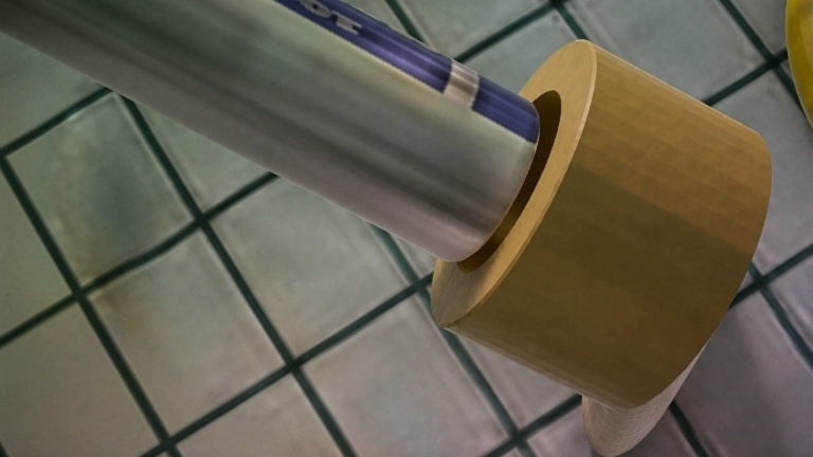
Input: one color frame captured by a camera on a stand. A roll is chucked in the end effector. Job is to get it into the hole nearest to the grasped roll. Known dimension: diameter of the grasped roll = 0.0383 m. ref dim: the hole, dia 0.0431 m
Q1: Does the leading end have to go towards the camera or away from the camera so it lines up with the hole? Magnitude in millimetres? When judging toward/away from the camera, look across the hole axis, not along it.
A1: Towards, 0.6 mm
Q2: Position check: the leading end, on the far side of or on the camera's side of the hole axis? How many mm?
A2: Far side, 0.6 mm
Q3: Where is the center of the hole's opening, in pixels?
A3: [507, 181]
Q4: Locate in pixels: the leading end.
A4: [498, 187]
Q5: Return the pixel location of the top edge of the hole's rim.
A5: [554, 90]
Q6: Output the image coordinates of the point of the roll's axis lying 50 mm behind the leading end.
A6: [290, 77]
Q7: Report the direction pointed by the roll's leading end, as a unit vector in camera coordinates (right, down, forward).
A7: [0.87, 0.45, 0.21]
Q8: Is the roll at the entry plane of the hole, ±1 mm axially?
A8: Yes
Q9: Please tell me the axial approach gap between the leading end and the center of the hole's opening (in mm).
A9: 0.8 mm
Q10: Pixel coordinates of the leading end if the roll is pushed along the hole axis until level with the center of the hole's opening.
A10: [502, 189]
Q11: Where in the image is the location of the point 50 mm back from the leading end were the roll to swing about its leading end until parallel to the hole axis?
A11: [288, 80]
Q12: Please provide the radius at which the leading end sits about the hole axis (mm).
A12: 2.1 mm
